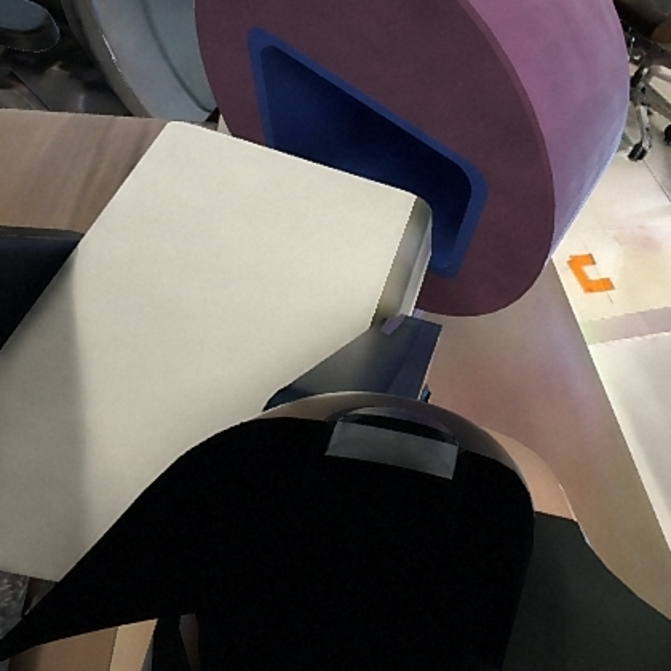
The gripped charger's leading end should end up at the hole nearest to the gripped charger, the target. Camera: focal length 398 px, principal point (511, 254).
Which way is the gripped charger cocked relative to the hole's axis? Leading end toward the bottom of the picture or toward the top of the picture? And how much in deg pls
Up, 26 degrees
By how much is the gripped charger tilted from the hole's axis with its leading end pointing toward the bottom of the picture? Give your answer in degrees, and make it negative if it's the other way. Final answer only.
-26
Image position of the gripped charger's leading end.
(320, 197)
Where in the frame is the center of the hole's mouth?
(361, 169)
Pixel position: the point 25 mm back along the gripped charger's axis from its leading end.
(245, 348)
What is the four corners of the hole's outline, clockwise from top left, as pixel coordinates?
(255, 33), (478, 174), (444, 275), (277, 165)
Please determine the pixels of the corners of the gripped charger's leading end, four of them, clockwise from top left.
(154, 111), (435, 193), (432, 255), (233, 200)
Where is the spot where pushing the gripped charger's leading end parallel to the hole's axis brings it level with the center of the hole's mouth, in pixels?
(360, 170)
